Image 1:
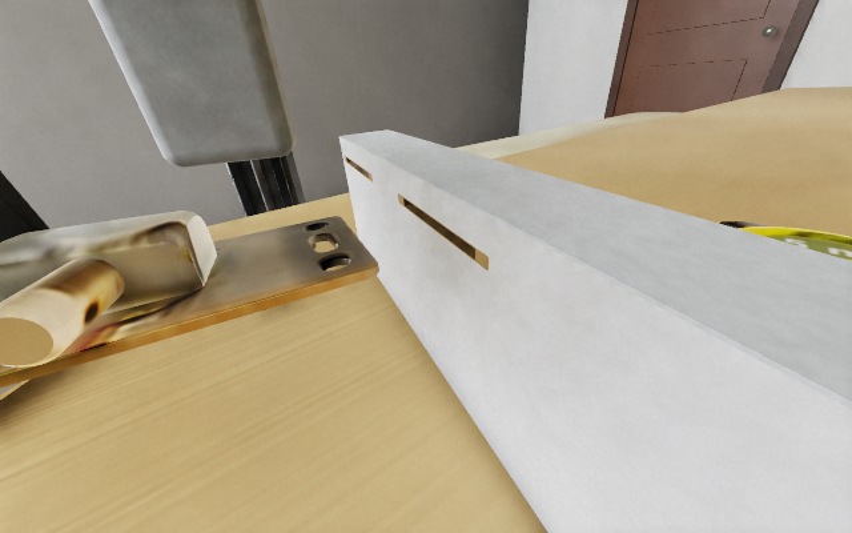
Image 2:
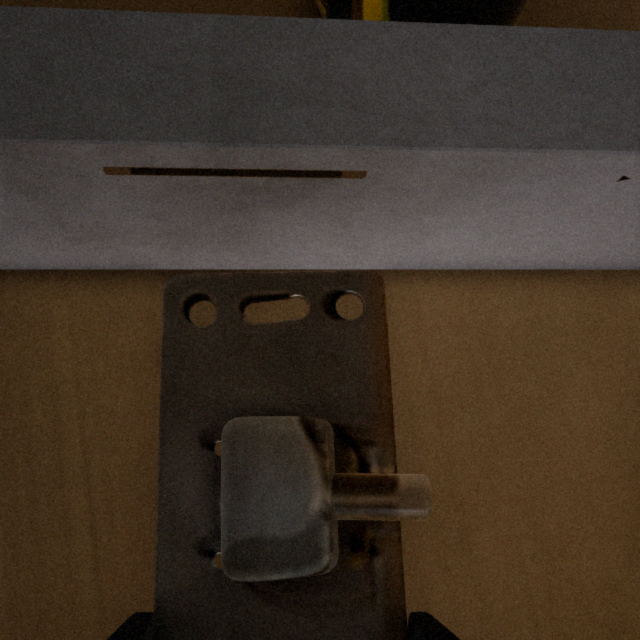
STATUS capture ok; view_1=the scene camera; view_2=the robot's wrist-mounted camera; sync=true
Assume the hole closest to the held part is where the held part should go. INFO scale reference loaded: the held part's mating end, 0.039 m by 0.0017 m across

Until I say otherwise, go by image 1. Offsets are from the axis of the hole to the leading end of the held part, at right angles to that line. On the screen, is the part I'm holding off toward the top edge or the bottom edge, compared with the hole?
top
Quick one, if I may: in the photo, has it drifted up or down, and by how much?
Up, 1 mm
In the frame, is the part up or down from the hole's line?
It's up from the line in the frame.
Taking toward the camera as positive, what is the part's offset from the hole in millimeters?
7 mm
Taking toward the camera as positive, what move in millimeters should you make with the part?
-7 mm
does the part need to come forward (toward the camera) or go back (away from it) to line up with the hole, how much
back, 7 mm
